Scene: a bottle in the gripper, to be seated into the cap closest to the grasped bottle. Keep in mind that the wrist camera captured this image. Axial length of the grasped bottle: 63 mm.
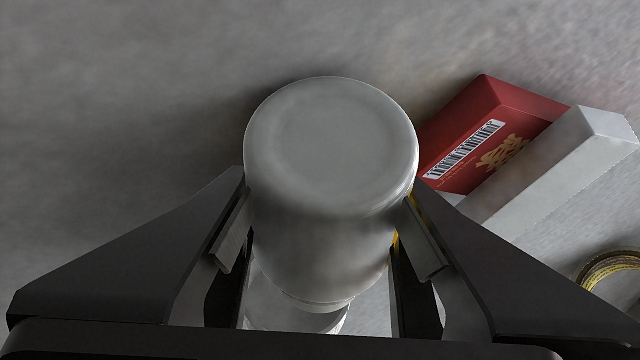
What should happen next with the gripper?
Move the bottle 6.4 mm left and 2.5 mm towards the camera. Then guide it straight in.
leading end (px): (319, 271)
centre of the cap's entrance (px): (295, 286)
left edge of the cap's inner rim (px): (242, 282)
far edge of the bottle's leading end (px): (321, 232)
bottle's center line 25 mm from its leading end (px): (323, 228)
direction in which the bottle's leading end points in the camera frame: [-0.04, 0.54, 0.84]
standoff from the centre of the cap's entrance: 6.4 mm
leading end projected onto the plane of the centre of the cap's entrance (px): (318, 280)
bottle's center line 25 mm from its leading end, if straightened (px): (323, 229)
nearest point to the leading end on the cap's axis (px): (295, 277)
